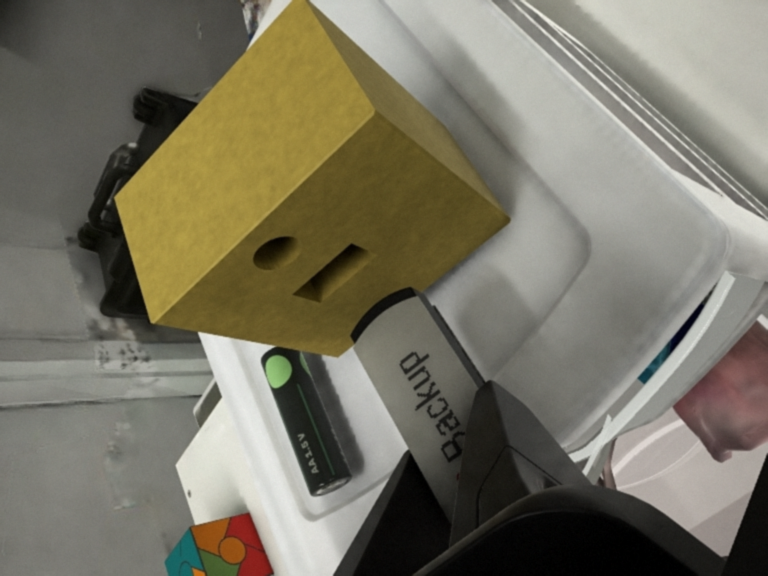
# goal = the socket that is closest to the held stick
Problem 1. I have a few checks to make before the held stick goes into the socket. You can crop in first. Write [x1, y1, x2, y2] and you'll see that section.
[210, 170, 530, 490]
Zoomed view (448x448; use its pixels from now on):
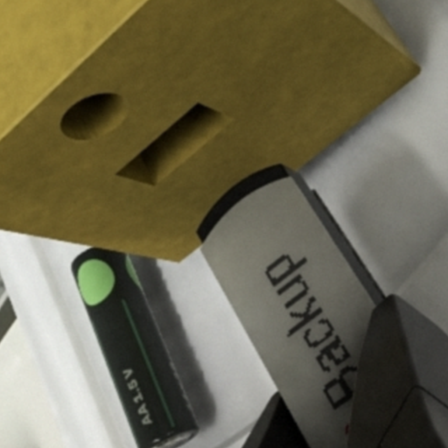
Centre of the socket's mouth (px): (175, 146)

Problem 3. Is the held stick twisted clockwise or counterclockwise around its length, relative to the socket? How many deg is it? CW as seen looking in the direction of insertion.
5° clockwise

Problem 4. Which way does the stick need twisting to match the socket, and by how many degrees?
Counterclockwise, 5°

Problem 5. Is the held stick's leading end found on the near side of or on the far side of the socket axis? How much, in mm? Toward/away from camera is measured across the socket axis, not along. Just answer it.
0 mm
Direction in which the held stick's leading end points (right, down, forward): [-0.47, -0.75, 0.47]
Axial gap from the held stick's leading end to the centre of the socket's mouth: 14 mm
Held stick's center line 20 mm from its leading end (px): (303, 292)
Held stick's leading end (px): (242, 192)

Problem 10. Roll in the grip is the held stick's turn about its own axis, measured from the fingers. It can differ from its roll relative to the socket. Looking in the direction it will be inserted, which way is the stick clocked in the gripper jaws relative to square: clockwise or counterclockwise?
Clockwise

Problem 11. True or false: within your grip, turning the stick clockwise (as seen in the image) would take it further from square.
True

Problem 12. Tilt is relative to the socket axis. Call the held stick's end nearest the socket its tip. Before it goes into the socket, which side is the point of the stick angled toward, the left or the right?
It's angled toward the left.

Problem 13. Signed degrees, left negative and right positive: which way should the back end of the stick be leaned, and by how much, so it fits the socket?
-3°
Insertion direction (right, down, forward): [-0.42, -0.78, 0.47]
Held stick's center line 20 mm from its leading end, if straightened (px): (296, 296)
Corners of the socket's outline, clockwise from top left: (114, 174), (198, 102), (234, 119), (154, 186)
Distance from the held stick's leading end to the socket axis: 7 mm
